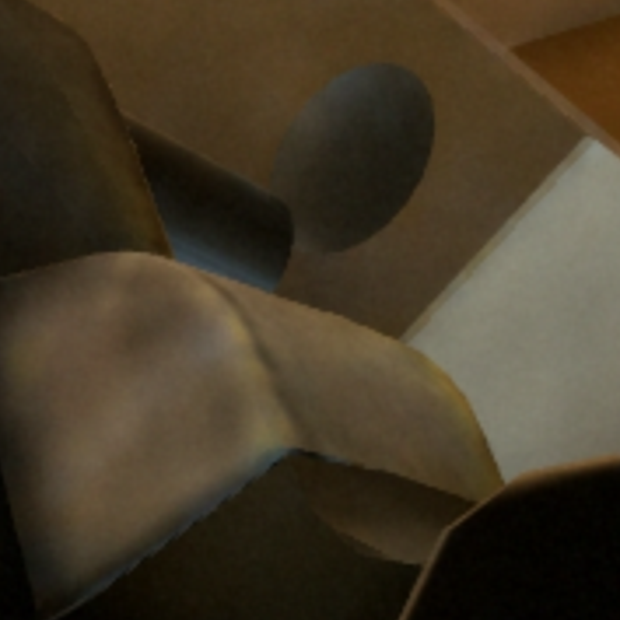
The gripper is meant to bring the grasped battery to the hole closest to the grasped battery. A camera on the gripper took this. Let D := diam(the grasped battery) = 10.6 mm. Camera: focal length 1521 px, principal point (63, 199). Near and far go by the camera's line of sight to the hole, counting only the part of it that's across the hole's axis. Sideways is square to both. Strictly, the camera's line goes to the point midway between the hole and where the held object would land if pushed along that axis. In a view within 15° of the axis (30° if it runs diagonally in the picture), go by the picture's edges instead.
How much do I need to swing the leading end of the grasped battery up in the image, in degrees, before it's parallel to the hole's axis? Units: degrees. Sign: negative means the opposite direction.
-1
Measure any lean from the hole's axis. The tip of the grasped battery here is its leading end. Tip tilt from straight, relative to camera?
4° away from the camera.
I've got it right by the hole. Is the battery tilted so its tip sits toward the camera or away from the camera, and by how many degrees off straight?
Tip away from the camera, 4°
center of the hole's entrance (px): (348, 157)
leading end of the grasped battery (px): (238, 259)
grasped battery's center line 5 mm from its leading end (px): (191, 235)
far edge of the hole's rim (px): (287, 125)
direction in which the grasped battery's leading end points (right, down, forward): [0.71, 0.34, 0.62]
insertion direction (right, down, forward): [0.73, 0.39, 0.56]
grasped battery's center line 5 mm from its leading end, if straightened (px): (189, 232)
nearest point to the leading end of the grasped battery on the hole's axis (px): (289, 119)
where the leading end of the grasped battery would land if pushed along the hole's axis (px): (300, 293)
